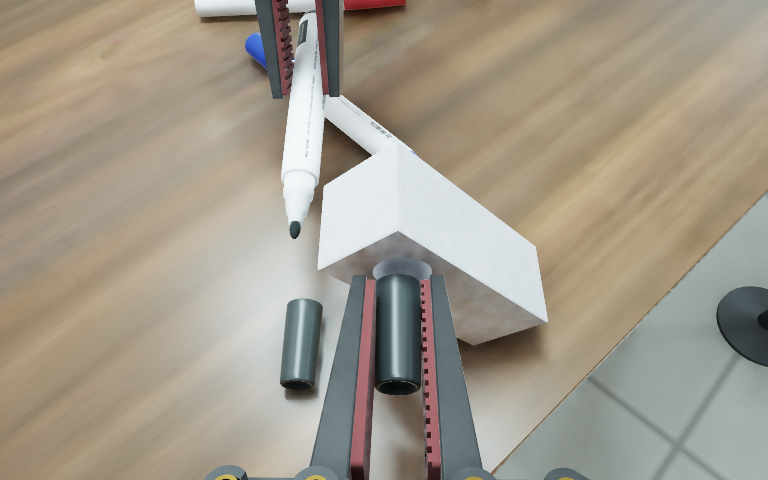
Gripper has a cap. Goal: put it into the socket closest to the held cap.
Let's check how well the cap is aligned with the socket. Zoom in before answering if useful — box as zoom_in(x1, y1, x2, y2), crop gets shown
zoom_in(270, 200, 500, 430)
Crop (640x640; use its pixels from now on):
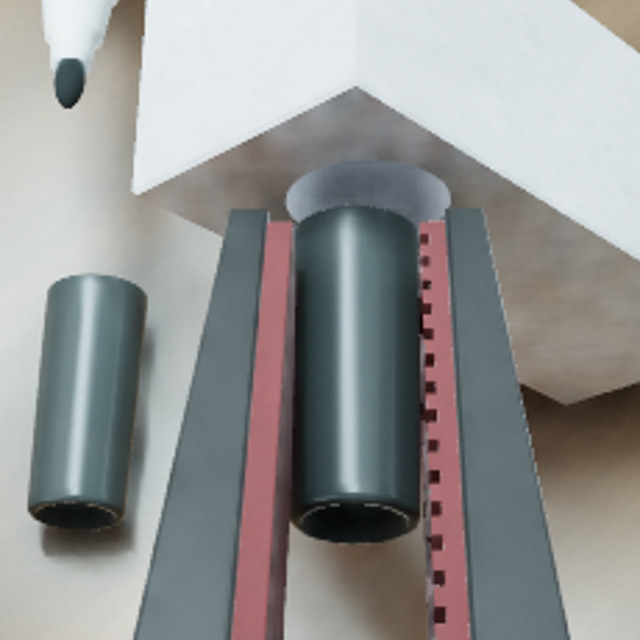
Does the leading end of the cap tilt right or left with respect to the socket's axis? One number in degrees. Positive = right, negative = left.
1
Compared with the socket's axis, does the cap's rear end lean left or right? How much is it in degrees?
left, 1°
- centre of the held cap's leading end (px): [356, 238]
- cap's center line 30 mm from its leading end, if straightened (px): [358, 464]
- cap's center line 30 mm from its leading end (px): [355, 460]
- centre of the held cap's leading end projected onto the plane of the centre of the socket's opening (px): [355, 211]
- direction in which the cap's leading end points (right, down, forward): [0.02, -0.82, 0.58]
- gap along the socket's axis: 4.0 mm
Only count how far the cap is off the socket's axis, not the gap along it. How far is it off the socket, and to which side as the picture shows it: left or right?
1.6 mm to the left
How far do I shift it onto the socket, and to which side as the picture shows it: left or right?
1.6 mm to the right
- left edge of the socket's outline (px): [285, 203]
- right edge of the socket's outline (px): [450, 201]
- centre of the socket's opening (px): [368, 202]
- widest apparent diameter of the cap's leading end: 132 px
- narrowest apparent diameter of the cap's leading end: 67 px
